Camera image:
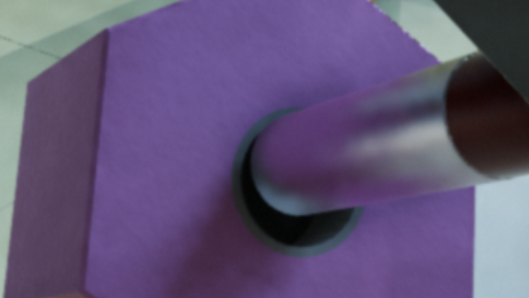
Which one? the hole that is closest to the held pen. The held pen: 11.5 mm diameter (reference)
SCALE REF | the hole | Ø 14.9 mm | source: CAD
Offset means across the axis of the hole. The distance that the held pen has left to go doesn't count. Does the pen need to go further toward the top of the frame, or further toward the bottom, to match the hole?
Further toward the bottom

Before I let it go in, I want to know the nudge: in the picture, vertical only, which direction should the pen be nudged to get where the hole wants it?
Down

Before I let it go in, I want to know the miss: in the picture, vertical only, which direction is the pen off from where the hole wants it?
Up
